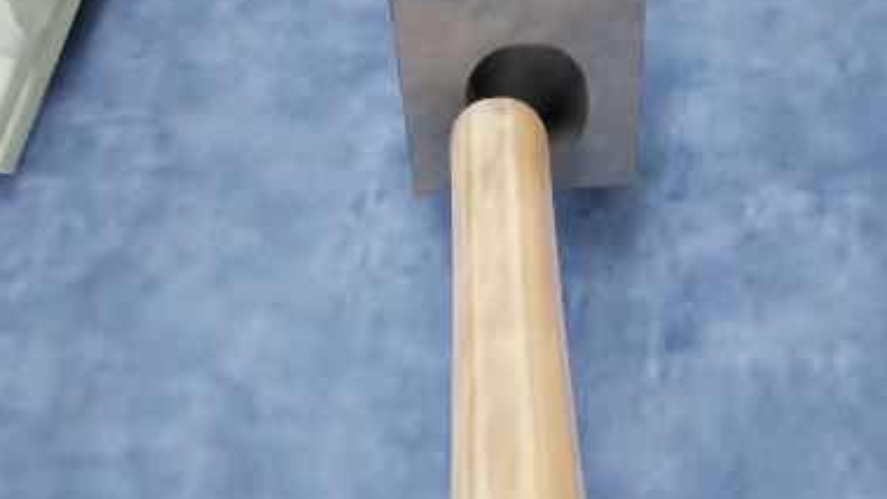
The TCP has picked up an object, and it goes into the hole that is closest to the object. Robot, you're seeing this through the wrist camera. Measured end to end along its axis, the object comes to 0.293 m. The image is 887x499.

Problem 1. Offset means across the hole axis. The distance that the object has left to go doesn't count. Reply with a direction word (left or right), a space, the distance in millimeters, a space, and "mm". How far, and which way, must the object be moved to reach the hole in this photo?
right 6.4 mm

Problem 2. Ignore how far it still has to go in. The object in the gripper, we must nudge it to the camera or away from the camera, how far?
To the camera, 7.1 mm.

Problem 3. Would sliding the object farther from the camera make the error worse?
Yes

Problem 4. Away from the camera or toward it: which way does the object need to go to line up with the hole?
toward
